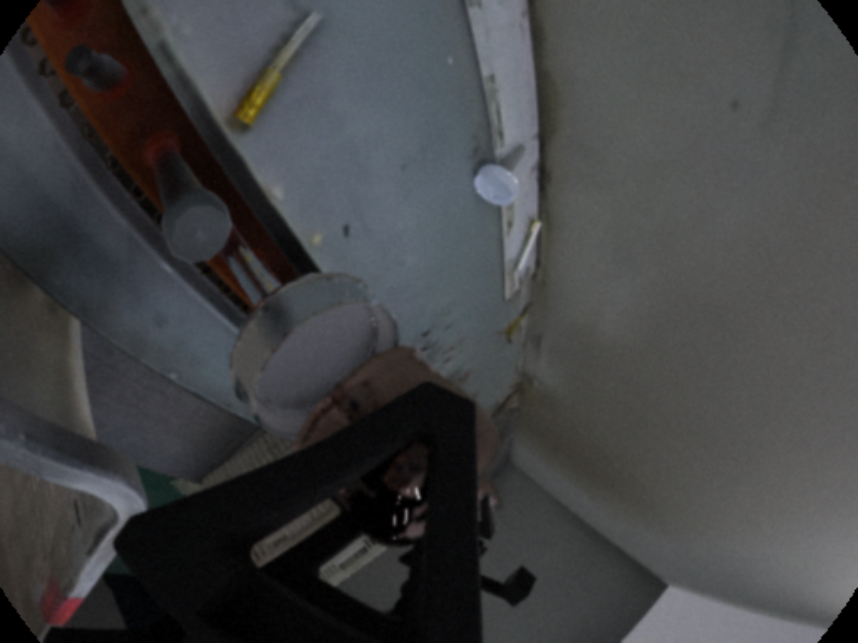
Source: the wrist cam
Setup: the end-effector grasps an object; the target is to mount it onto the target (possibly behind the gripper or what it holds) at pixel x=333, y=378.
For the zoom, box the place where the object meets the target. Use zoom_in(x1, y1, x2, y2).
zoom_in(150, 220, 480, 550)
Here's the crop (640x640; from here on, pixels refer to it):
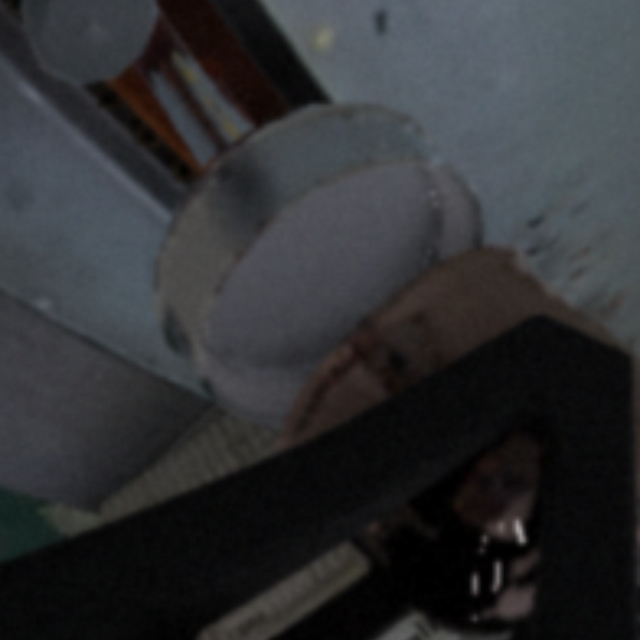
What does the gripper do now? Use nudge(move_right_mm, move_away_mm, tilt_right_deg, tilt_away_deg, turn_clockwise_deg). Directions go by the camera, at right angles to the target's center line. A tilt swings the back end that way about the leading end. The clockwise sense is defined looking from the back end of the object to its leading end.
nudge(0.3, -17.6, -2, -7, 0)
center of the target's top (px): (356, 307)
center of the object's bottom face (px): (412, 374)
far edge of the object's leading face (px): (445, 410)
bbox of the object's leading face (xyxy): [275, 243, 529, 486]
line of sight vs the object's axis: 69 deg
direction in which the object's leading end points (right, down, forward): [-0.72, -0.58, 0.39]
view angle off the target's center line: 55 deg
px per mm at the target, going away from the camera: 3.8
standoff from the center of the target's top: 6 mm
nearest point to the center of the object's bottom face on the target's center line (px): (376, 331)
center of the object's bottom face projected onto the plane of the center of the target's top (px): (393, 353)
